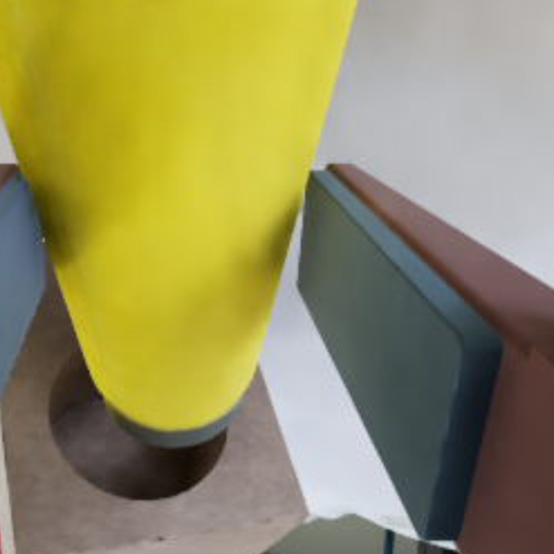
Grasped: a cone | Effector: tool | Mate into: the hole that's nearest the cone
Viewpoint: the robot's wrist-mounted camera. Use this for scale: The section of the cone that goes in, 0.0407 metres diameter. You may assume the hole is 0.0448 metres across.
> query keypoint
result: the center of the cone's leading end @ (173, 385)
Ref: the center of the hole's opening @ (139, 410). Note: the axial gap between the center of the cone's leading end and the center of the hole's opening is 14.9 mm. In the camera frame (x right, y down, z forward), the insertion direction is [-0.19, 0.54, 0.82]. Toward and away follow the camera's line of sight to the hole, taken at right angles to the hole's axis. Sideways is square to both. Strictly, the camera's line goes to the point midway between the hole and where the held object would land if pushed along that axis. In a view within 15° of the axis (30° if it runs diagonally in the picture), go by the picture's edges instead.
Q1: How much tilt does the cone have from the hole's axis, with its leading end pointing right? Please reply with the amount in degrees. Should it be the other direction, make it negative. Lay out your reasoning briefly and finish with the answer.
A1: Leading end at (173, 385)
50 mm back along its center line: (167, 219)
If it were straight, that would be at (239, 249)
The difference has a component of 78.7 px left
At about 5.84 px/mm, that's 78.7 / 5.84 = 13.5 mm
Its tail end leans asin(13.5 / 50) = 16° that way, so its leading end points right
Answer: +16
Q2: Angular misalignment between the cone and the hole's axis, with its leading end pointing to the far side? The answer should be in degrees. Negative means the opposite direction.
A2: -1
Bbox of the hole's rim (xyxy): [47, 332, 227, 500]
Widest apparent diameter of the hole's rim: 183 px
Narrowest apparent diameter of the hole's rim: 162 px
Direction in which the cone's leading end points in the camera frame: [0.05, 0.65, 0.75]
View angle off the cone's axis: 35°
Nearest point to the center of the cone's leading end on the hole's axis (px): (152, 382)
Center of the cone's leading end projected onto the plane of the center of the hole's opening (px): (159, 413)
